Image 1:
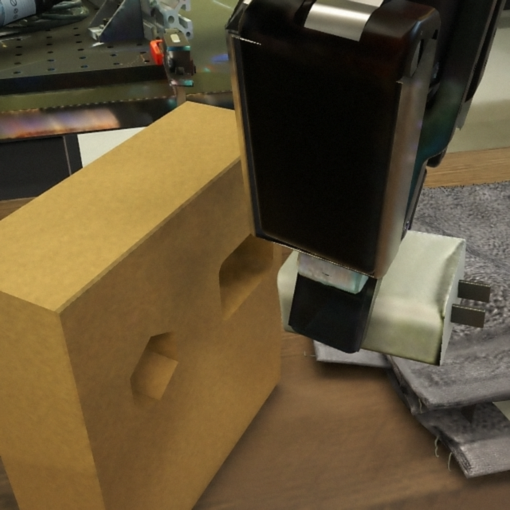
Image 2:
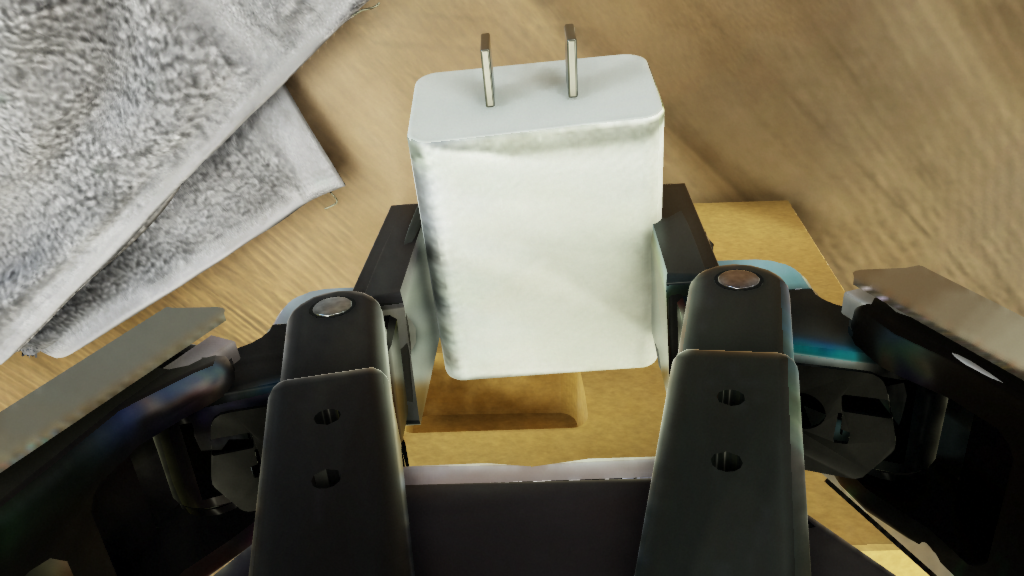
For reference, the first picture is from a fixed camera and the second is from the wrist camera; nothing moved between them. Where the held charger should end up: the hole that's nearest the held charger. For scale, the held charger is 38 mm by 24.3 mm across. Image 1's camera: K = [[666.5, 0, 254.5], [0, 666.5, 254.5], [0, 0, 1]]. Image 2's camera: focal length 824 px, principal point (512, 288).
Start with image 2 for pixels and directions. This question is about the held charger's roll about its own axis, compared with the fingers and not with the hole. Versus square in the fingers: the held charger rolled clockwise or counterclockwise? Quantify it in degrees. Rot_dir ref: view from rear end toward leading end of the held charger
counterclockwise, 2°
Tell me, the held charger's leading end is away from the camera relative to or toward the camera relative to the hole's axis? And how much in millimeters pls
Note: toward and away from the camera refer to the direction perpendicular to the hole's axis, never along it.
toward, 13.4 mm
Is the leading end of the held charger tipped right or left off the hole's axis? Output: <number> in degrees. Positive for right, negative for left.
4
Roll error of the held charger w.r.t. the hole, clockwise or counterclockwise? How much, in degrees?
clockwise, 1°
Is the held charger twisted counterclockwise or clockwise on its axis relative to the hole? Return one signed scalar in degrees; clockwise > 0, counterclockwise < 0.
1
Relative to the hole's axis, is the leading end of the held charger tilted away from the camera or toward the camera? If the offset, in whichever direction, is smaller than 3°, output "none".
away
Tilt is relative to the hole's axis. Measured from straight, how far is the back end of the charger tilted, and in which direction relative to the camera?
5°, toward the camera
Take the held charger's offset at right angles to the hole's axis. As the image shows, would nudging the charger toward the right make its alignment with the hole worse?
Yes
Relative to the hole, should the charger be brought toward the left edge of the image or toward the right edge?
It should be brought toward the left edge.
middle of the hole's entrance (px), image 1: (248, 266)
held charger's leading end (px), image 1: (298, 272)
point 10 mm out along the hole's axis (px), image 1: (273, 274)
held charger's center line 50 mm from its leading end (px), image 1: (460, 301)
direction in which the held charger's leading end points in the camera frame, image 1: [-0.91, -0.16, 0.39]
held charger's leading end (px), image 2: (548, 333)
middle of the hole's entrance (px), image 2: (492, 388)
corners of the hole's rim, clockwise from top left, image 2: (406, 353), (579, 348), (589, 427), (395, 433)
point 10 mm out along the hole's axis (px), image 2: (490, 352)
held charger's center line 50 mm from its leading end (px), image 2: (528, 83)
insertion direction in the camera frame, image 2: [0.03, 0.83, 0.56]
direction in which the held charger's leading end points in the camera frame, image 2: [0.09, 0.78, 0.62]
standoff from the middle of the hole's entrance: 24.7 mm
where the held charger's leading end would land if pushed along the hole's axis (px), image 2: (549, 430)
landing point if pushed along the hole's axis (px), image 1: (230, 252)
